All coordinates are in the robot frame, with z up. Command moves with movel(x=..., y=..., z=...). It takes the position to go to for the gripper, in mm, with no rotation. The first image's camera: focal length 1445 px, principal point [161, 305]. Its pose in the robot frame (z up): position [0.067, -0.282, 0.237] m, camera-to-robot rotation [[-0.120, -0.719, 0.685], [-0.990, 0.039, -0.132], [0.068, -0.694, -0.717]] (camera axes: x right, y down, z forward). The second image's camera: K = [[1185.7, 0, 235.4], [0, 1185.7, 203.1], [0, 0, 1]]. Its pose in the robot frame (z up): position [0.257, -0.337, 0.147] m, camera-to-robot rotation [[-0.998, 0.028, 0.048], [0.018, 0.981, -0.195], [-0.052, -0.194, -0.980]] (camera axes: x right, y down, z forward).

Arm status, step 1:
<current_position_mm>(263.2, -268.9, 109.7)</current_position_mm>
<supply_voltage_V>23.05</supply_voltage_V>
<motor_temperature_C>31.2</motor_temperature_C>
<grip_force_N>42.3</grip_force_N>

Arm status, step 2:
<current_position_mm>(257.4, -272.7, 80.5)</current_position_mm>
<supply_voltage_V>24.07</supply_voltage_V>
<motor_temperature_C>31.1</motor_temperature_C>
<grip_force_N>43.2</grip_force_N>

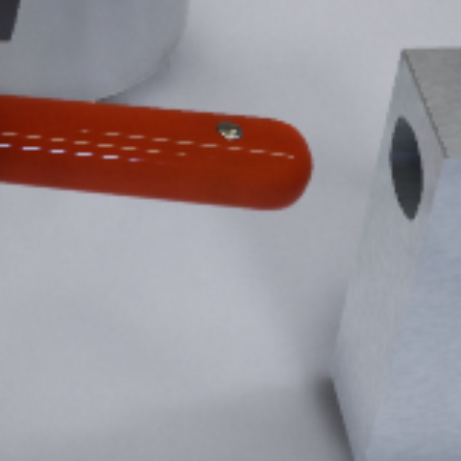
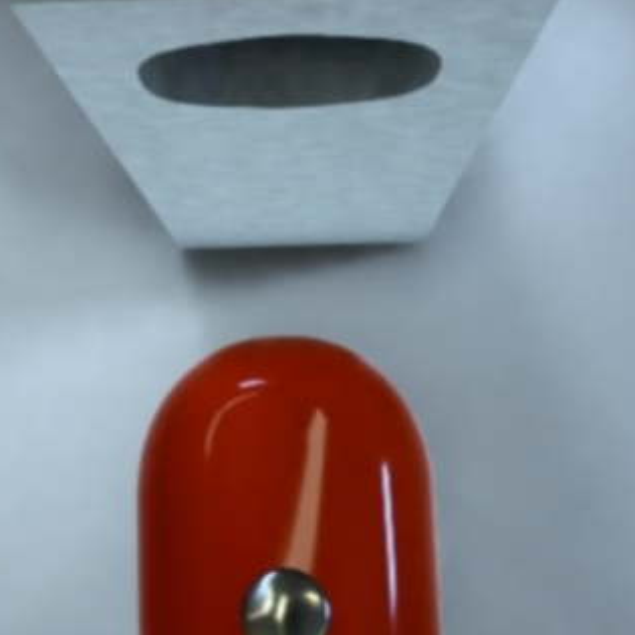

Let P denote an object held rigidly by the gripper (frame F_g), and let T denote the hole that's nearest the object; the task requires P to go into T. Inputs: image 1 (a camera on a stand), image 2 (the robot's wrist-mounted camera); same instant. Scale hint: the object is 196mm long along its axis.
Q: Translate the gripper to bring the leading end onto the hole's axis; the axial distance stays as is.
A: movel(x=256.3, y=-272.7, z=80.8)
